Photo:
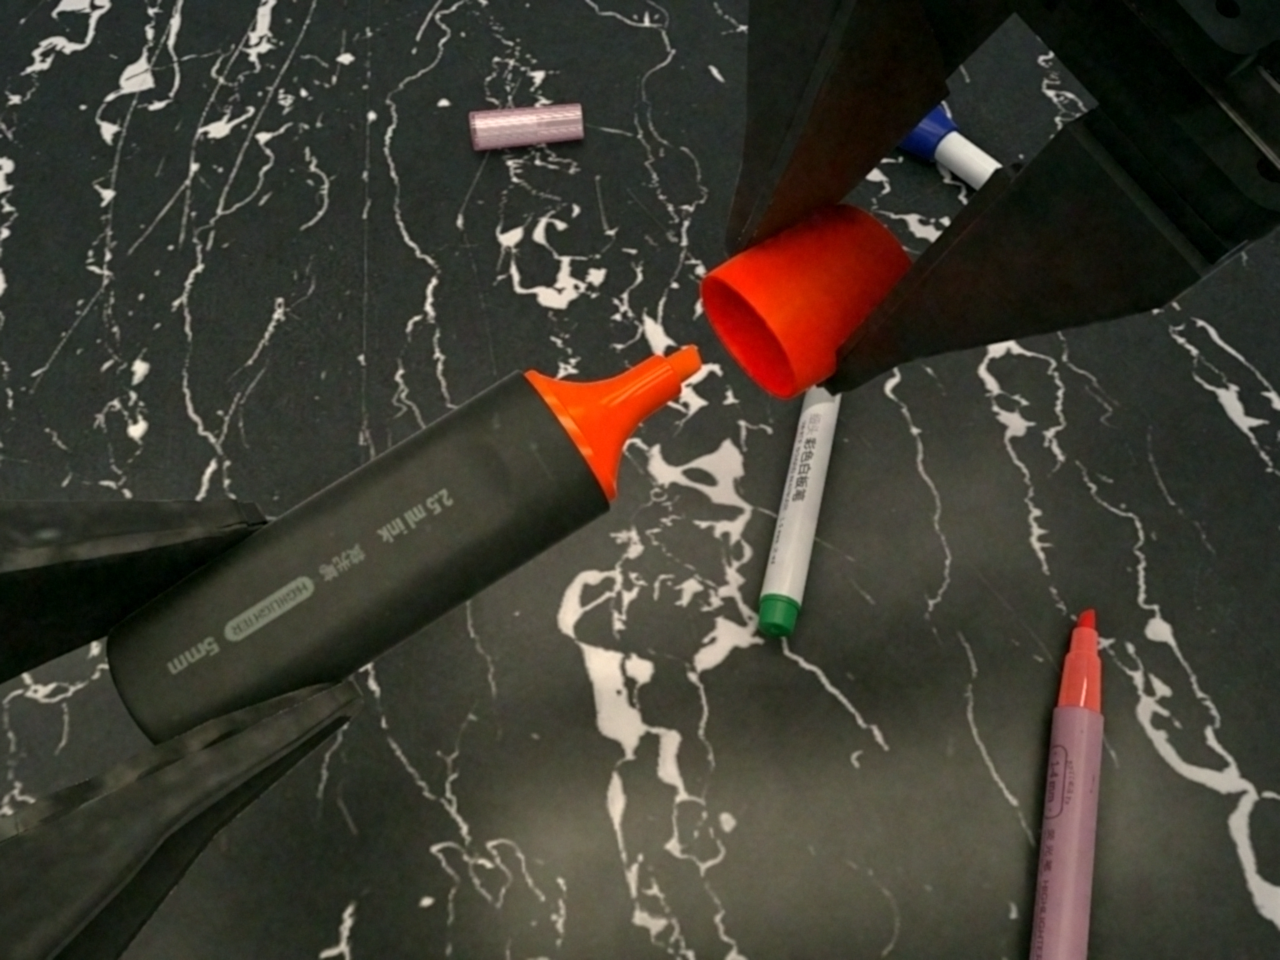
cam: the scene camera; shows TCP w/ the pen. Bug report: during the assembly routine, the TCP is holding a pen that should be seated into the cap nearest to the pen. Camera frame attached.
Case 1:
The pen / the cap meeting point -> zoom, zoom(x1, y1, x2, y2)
zoom(460, 100, 840, 480)
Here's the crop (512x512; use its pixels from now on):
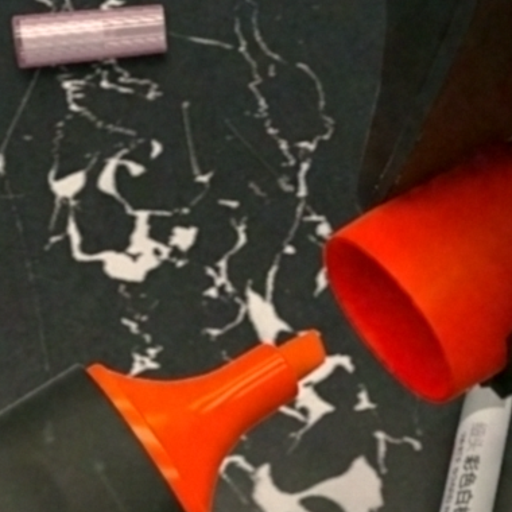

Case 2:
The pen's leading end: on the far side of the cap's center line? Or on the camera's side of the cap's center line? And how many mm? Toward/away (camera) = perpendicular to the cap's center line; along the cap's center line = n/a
Camera's side, 4.3 mm

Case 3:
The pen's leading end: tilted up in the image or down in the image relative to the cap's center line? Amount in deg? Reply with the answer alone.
Up, 0.9°

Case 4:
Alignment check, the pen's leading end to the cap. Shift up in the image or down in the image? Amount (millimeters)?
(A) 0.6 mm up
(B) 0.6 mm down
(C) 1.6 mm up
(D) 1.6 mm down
D

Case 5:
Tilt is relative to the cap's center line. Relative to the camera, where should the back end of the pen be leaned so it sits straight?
Toward the camera

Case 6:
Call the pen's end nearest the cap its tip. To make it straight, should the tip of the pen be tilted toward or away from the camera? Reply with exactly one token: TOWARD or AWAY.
AWAY

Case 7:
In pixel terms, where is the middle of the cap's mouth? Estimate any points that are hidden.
(386, 320)

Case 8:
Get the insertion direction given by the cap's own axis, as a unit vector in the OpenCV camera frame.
[0.80, -0.51, 0.32]

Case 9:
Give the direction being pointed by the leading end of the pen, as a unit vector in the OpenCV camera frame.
[0.82, -0.53, 0.19]

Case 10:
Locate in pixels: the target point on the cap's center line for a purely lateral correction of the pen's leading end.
(318, 361)

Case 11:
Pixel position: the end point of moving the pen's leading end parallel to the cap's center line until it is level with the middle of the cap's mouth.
(393, 300)

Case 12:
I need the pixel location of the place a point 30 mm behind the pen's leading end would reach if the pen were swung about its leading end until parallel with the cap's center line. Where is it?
(123, 463)

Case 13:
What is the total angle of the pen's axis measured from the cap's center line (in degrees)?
7.3°
